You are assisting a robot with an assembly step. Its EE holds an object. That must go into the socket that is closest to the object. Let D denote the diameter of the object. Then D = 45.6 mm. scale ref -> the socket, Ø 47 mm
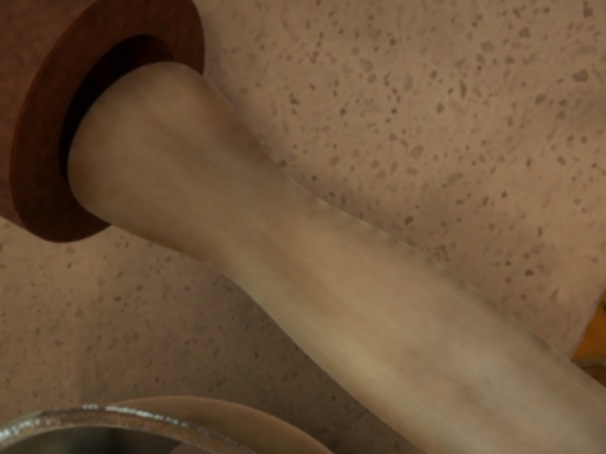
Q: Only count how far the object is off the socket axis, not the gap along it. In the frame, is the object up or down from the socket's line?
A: It's down from the line in the frame.

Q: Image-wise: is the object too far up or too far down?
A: Too far down

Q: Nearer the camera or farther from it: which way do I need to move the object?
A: Farther from it.

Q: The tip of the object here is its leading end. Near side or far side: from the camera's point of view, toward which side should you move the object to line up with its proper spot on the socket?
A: Far side

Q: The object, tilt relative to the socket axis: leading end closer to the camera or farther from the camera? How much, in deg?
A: Farther, 8°

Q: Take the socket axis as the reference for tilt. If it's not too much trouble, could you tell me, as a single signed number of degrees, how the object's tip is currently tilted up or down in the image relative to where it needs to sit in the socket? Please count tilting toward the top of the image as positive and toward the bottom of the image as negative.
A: +8°

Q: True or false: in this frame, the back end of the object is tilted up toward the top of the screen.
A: False

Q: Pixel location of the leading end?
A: [135, 135]

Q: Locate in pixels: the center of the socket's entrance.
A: [122, 118]

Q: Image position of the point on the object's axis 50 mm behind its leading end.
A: [278, 241]

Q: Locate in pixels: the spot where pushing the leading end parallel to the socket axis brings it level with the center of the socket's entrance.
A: [113, 123]
